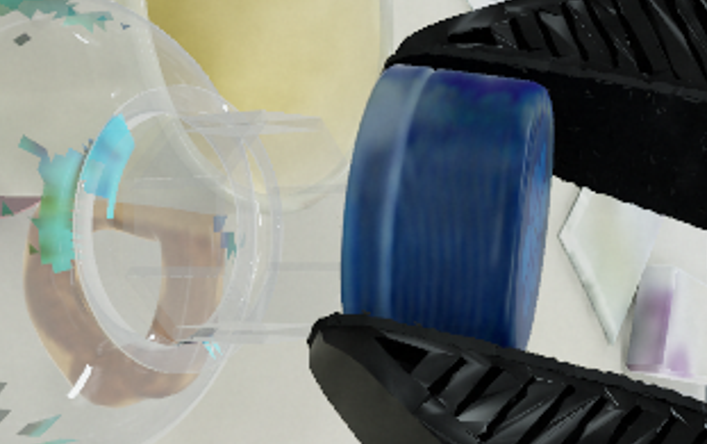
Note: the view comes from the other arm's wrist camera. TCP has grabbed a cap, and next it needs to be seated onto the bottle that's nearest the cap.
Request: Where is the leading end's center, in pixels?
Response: [380, 212]

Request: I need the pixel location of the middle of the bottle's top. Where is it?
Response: [293, 226]

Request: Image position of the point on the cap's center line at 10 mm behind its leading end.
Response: [473, 222]

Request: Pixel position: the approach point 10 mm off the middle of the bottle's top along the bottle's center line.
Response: [370, 225]

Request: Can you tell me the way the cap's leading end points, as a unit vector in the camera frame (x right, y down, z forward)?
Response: [-0.98, -0.11, 0.18]

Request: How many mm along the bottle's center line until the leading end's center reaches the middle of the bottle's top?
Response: 7.8 mm

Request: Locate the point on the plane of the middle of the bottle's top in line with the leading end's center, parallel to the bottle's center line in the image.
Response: [321, 213]

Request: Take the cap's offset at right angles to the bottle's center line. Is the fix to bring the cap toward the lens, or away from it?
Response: Toward the lens, 4.9 mm.

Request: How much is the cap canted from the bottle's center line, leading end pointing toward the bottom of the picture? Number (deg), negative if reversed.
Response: -8

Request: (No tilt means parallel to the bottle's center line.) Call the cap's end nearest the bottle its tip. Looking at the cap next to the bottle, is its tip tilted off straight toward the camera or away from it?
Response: Its tip is tilted off toward the camera.

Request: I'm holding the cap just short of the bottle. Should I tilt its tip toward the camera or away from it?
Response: Away from the camera.
